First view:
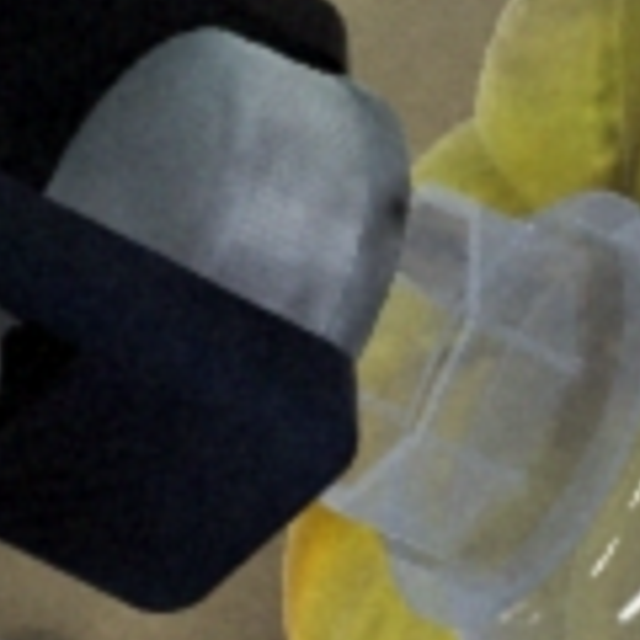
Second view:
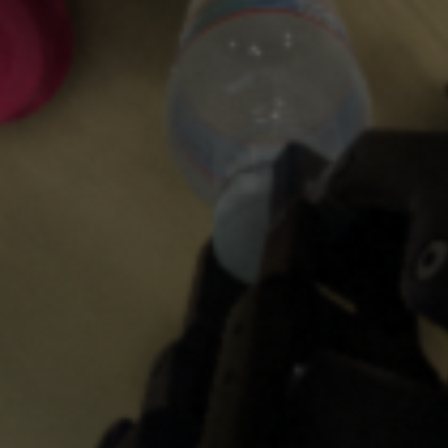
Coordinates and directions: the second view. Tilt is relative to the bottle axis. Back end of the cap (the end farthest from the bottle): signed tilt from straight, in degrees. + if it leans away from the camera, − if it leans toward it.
-2°

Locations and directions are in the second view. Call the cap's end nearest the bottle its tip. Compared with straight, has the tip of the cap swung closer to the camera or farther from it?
farther
